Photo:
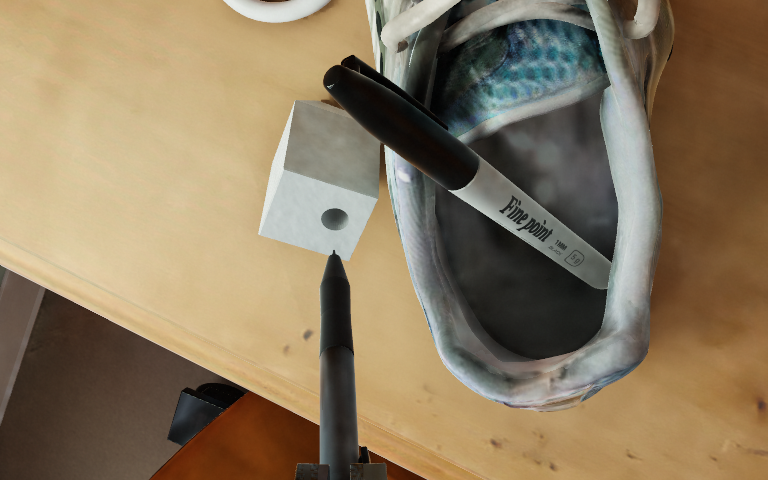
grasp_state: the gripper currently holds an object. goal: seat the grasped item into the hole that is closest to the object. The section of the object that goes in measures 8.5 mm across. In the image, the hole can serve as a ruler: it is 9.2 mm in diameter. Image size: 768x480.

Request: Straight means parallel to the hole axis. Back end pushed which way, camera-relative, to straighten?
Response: Away from the camera.

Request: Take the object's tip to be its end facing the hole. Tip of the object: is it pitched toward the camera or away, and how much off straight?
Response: Away, 6°

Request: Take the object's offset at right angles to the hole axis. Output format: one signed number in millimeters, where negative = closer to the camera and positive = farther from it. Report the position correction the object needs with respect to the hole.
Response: 2

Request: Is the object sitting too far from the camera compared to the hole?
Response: No

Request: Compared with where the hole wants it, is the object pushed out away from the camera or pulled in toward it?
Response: Pulled in

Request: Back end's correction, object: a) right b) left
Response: b

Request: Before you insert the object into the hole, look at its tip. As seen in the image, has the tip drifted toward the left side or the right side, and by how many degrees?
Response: The left side, 4 degrees

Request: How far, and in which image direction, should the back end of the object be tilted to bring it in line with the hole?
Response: 4° to the left
